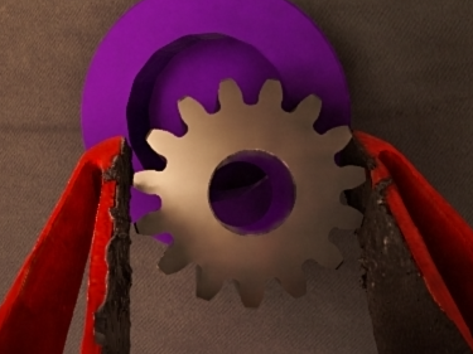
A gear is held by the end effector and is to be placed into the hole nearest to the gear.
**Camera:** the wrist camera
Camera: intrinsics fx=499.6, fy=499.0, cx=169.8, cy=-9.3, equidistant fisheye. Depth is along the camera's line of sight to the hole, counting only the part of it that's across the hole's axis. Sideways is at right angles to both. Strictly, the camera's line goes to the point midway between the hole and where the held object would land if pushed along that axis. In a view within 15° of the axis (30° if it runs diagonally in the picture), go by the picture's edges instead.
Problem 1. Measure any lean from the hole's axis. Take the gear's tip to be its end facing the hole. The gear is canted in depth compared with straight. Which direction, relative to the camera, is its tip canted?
Away from the camera

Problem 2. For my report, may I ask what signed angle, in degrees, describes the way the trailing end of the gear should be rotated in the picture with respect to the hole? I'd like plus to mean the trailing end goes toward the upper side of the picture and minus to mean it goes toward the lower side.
-3°

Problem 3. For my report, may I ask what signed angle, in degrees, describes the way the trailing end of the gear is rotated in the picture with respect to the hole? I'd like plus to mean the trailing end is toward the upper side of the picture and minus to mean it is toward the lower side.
+3°

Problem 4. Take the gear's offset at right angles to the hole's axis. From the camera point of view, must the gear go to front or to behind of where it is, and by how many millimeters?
To behind, 1 mm

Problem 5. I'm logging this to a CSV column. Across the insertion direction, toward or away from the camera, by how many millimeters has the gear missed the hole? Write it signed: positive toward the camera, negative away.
1

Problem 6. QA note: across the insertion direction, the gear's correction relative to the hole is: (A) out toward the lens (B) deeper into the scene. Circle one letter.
B

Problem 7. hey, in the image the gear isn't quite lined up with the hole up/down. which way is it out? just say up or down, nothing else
down

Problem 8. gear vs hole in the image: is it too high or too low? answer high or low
low
